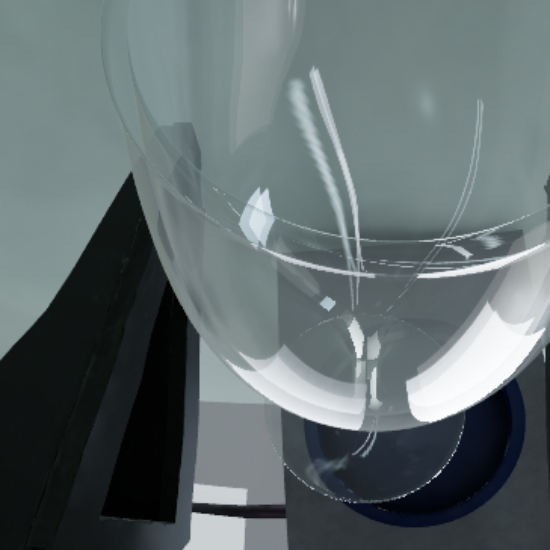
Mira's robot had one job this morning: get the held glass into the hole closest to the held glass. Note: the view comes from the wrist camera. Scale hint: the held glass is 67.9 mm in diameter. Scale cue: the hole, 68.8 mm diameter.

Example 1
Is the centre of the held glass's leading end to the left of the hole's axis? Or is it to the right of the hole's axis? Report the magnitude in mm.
left, 16 mm

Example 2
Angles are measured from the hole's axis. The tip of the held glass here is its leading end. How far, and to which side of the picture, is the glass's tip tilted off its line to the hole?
5.9° to the left

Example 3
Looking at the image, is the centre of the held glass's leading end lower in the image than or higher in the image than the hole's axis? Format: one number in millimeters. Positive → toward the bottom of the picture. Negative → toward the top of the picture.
-3

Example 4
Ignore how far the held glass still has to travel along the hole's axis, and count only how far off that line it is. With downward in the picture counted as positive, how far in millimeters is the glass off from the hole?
-3 mm

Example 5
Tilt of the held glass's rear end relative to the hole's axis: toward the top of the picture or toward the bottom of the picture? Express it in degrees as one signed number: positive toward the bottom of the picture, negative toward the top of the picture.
-0.9

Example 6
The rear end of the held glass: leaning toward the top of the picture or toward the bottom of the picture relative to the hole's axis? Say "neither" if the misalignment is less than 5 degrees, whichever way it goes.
neither

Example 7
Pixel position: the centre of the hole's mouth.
(414, 421)

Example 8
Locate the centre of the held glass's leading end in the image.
(365, 407)

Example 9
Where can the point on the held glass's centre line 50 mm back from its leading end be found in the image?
(367, 380)

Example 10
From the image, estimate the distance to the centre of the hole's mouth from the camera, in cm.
27.2 cm

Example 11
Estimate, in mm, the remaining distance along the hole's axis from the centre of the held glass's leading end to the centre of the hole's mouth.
Unclear when looking along the axis: roughly 3 to 31 mm. A look from the side would settle it.

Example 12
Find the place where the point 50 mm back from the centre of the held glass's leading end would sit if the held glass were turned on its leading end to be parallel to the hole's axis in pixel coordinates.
(348, 382)

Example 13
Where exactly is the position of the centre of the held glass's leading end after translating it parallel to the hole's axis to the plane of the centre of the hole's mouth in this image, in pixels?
(368, 411)
